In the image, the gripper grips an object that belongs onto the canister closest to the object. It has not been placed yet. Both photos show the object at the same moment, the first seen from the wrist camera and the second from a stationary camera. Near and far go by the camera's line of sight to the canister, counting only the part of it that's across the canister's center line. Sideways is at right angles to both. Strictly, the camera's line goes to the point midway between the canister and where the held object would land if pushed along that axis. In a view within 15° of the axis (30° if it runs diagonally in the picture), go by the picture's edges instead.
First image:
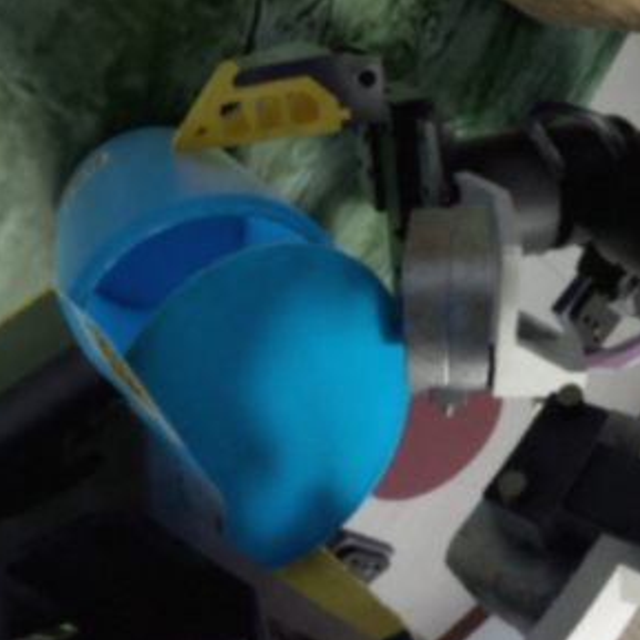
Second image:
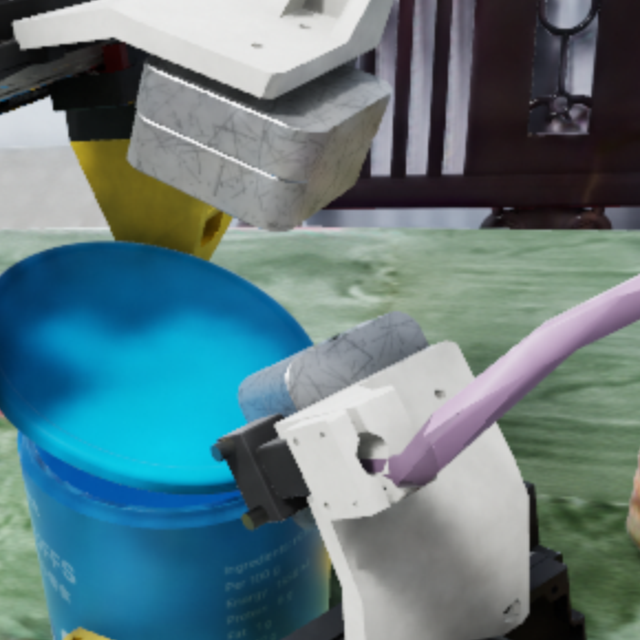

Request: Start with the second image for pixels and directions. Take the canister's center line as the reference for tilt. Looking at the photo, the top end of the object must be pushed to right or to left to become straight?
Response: left
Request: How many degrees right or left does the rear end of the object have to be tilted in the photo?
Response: 17.1° left.
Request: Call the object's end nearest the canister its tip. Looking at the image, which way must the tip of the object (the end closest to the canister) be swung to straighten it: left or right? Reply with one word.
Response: right
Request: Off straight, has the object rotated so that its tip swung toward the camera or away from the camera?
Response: Away from the camera
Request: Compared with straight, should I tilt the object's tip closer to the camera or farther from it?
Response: Closer to the camera.
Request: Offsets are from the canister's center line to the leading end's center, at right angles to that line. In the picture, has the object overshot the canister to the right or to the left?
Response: It has overshot to the left.
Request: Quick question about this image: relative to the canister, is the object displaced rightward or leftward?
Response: It's displaced leftward.
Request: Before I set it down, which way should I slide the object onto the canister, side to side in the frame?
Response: Right
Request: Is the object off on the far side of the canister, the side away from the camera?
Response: No
